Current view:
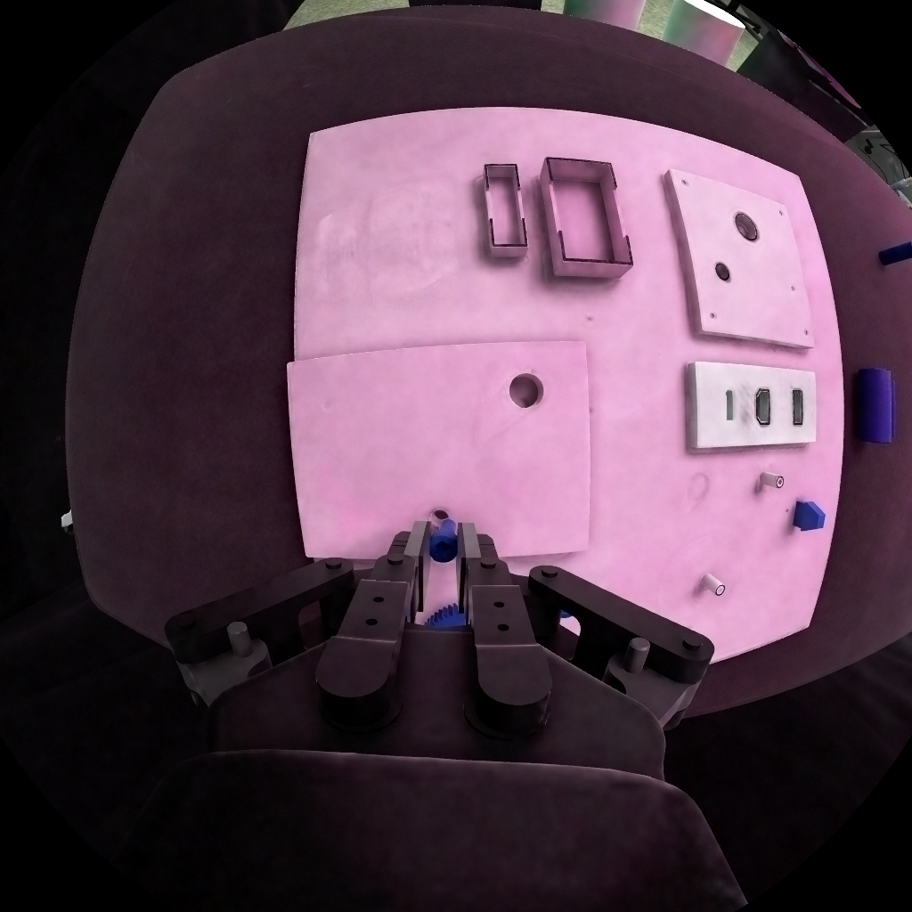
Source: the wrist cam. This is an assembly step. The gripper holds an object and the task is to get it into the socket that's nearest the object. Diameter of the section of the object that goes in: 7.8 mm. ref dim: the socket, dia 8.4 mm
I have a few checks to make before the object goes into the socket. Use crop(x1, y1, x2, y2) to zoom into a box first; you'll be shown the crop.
crop(380, 470, 480, 570)
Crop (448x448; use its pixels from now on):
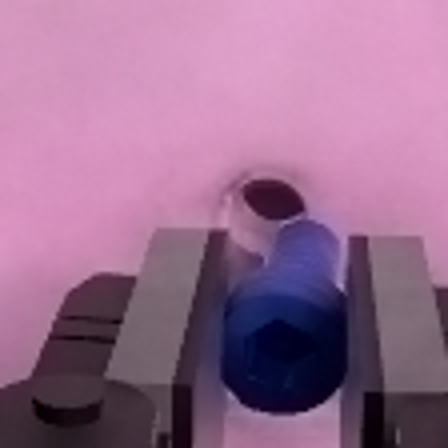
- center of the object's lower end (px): (305, 252)
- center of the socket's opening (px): (267, 217)
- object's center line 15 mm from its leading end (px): (292, 307)
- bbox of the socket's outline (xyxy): [229, 180, 305, 254]
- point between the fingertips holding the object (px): (284, 357)
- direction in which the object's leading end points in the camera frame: [0.07, -0.17, 0.98]
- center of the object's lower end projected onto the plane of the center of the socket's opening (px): (309, 237)
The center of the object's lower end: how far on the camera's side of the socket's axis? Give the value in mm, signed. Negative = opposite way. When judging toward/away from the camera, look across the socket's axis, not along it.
-1
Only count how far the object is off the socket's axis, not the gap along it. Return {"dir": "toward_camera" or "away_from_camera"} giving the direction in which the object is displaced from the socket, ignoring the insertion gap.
{"dir": "away_from_camera"}
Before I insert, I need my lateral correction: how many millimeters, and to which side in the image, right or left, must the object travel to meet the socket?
5 mm, left
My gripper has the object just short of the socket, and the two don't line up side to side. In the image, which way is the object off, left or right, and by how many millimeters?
Right, 5 mm
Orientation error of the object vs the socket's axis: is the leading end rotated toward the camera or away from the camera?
toward
